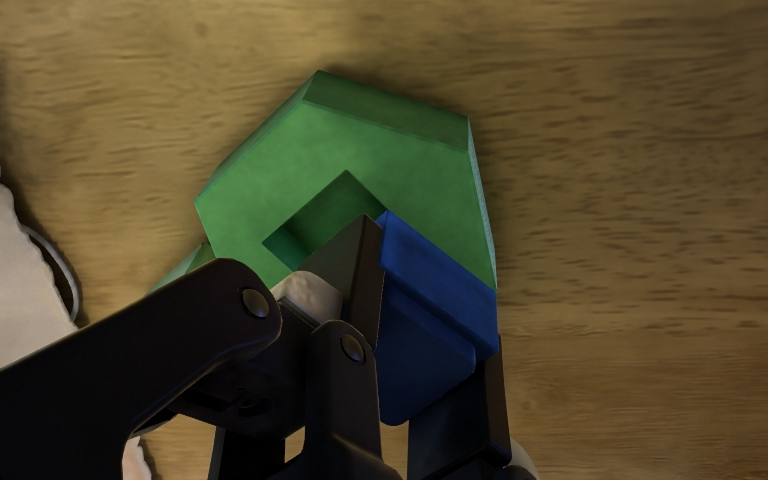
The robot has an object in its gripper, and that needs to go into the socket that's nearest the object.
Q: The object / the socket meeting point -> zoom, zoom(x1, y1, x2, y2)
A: zoom(130, 10, 600, 480)
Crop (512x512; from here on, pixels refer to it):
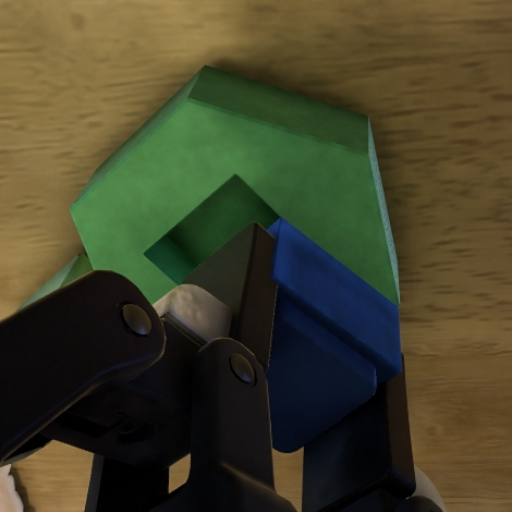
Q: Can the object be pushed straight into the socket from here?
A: No. Tilt the object's rear end 5° closer to the camera, pivoting on its leading end. Twist it 5° clockwise, as seen from its rear end. Move the object 13.8 mm left and 9.9 mm farther from the camera. Then push it straight in.
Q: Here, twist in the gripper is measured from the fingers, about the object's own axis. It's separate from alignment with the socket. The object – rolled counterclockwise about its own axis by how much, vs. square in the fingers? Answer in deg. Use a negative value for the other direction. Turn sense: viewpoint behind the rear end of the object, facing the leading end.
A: 5
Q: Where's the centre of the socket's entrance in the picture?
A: [236, 260]
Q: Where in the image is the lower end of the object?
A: [289, 307]
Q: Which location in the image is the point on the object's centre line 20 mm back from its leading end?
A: [282, 374]
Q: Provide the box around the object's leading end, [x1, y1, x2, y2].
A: [182, 216, 399, 386]
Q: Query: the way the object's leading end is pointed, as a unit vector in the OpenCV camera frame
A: [0.08, -0.57, 0.82]
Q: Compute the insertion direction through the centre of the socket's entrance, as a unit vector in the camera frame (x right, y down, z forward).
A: [0.09, -0.50, 0.86]
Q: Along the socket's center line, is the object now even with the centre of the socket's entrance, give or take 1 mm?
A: No
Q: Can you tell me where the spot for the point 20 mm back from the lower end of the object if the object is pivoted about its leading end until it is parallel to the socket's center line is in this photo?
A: [281, 367]
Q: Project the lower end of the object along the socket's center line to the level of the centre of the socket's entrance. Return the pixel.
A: [299, 237]
